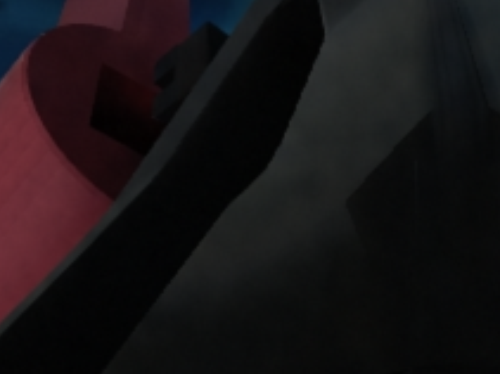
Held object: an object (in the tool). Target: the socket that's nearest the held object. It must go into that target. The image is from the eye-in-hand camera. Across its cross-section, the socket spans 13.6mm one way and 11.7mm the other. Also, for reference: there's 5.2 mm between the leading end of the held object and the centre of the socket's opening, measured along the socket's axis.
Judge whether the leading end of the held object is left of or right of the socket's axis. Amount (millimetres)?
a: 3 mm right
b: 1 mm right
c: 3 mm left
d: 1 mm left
a

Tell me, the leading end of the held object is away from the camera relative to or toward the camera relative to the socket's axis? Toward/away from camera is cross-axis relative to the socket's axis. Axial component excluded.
Toward

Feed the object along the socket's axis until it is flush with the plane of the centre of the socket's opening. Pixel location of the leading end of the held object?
(160, 151)

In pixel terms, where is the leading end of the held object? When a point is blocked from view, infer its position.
(190, 116)

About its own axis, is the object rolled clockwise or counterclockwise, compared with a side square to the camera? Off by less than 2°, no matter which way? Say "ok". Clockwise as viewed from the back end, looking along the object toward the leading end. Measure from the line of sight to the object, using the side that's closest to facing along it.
Counterclockwise

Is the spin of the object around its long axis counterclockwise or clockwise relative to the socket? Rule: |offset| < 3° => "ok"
Counterclockwise

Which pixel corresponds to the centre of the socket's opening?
(149, 122)
